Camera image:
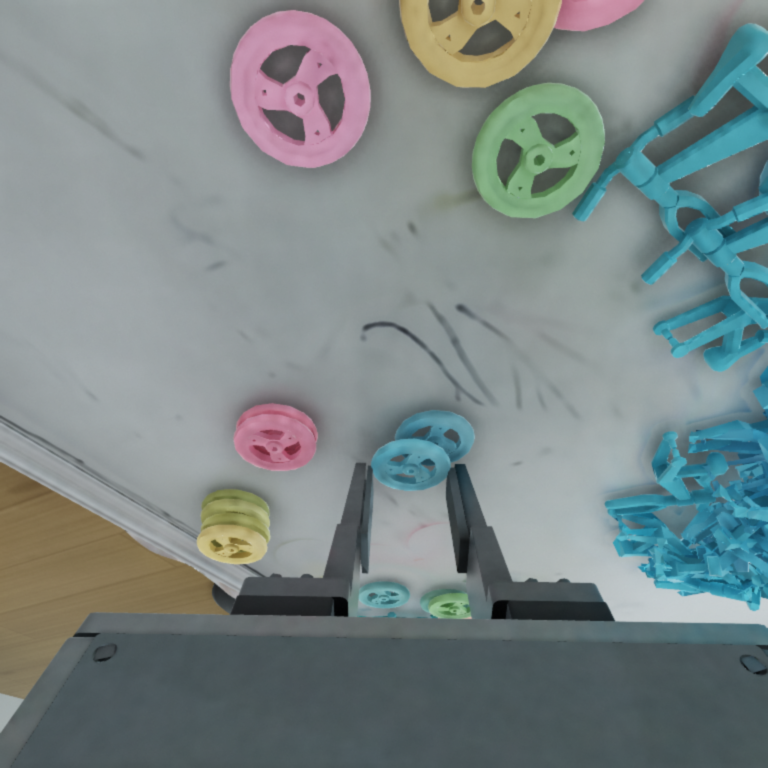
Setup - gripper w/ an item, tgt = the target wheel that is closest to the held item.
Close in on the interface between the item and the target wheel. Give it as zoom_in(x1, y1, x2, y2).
zoom_in(300, 330, 530, 560)
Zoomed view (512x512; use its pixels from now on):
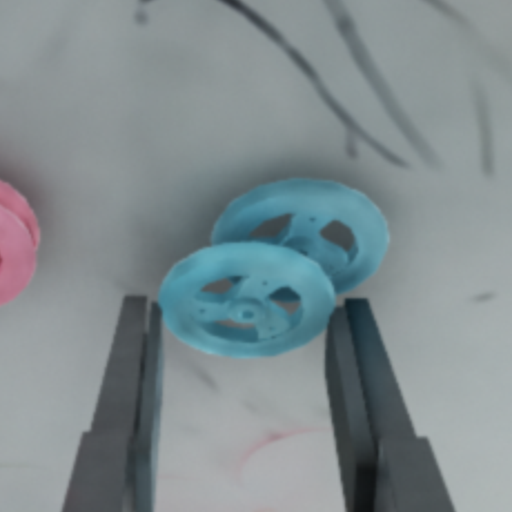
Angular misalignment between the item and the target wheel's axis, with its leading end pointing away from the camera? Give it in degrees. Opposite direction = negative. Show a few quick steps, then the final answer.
Leading end at (246, 291)
10 mm back along its center line: (247, 339)
If it were straight, that would be at (248, 339)
The difference has a component of 0.5 px farther from the camera
At about 3.44 px/mm, that's 0.5 / 3.44 = 0.1 mm
Its rear end leans asin(0.1 / 10) = 1° that way, so its leading end points closer to the camera
Final answer: -1
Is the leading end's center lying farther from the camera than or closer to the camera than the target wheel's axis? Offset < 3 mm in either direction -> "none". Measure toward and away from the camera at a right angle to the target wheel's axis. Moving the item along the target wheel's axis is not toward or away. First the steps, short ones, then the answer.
Leading end at (246, 291), target wheel at (299, 254)
Gap along the axis ≈ 2.1 mm
Pushed straight on, it lands at (246, 281)
Its miss has a component of 24.0 px farther from the camera
Scale that way ≈ 3.58 px/mm
Offset = 24.0 / 3.58 = 6.7 mm
Final answer: Farther
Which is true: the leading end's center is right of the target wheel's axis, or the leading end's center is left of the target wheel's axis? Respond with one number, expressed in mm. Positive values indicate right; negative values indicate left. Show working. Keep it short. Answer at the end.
Leading end at (246, 291), target wheel at (299, 254)
Gap along the axis ≈ 2.1 mm
Pushed straight on, it lands at (246, 281)
Its miss has a component of 55.5 px left
Scale that way ≈ 5.77 px/mm
Offset = 55.5 / 5.77 = 9.6 mm
Final answer: -9.6
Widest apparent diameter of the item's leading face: 172 px
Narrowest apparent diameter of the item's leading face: 102 px
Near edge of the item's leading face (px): (241, 236)
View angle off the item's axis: 54°
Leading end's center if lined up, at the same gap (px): (300, 264)
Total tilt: 2°
